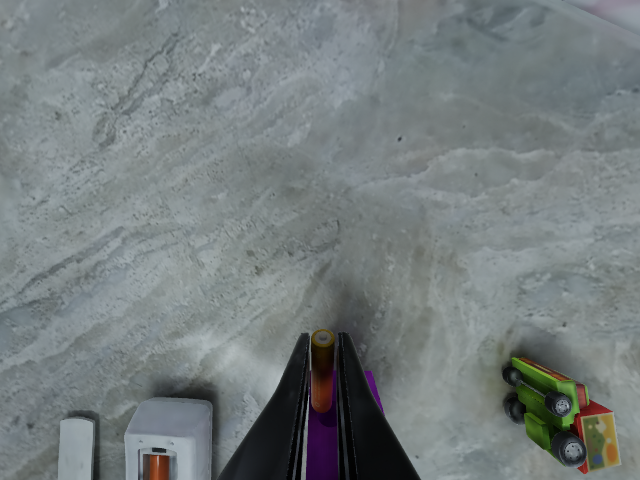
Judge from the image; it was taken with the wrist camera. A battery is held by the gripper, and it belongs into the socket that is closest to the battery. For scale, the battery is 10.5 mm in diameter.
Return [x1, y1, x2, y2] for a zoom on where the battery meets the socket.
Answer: [260, 310, 390, 440]
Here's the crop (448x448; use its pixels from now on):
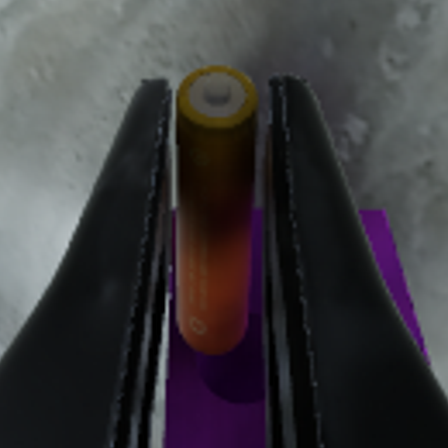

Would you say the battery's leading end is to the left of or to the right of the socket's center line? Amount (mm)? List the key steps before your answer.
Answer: Leading end at [212, 318], socket at [240, 353]
Gap along the axis ≈ 2.3 mm
Pushed straight in, it lands at [212, 330]
Its miss has a component of 28.9 px to the left
Scale that way ≈ 6.85 px/mm
Offset = 28.9 / 6.85 = 4.2 mm
Answer: left, 4.2 mm

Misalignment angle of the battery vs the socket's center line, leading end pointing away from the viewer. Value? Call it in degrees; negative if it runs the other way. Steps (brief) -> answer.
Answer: If it were straight, the battery would be seen about 38° from end-on
It's seen about 31° from end-on
Its back end leans 38 - 31 = 7° toward the viewer, so its leading end points away from the viewer
Answer: 7

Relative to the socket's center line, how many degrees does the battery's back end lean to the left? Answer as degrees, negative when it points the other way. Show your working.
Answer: Leading end at [212, 318]
30 mm back along its center line: [215, 169]
If it were straight, that would be at [217, 148]
The difference has a component of 0.7 px to the left
At about 7.38 px/mm, that's 0.7 / 7.38 = 0.1 mm
Its back end leans asin(0.1 / 30) = 0° that way
Answer: 0

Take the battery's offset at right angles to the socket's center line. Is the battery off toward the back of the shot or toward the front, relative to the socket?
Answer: Toward the back

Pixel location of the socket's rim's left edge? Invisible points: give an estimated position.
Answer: [195, 350]

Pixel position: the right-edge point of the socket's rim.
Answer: [285, 357]

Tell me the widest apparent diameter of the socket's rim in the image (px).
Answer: 96 px

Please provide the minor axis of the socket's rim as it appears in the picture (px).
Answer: 89 px

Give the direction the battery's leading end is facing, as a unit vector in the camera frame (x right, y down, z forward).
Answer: [-0.01, 0.94, 0.35]

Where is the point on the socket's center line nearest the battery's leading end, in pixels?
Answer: [240, 341]
